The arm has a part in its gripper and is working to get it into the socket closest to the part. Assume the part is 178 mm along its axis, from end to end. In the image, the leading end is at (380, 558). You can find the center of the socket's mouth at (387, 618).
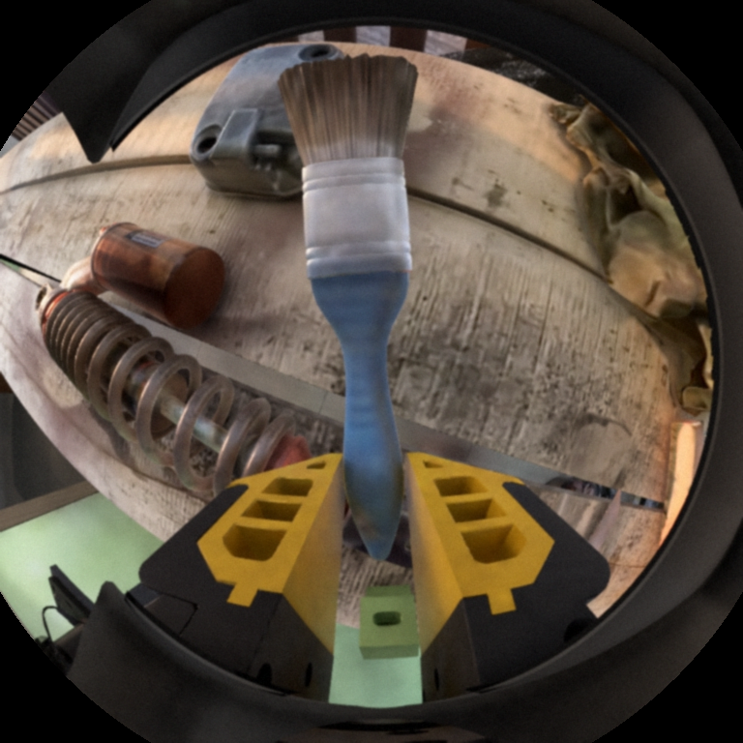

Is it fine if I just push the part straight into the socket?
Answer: Not yet. Swing the part's tail end 3 degrees toward the camera, pivoting on its leading end. Move the part 8.0 mm toward the camera. Then push it straight in.

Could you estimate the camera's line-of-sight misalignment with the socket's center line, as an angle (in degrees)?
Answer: 26 degrees

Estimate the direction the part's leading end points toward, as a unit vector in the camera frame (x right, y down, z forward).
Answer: [0.06, 0.97, 0.24]

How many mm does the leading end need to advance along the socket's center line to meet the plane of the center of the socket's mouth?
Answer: 41.7 mm

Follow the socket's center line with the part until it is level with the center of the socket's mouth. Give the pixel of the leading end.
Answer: (385, 605)

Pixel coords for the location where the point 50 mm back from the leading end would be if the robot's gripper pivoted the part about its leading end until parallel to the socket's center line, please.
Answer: (369, 458)
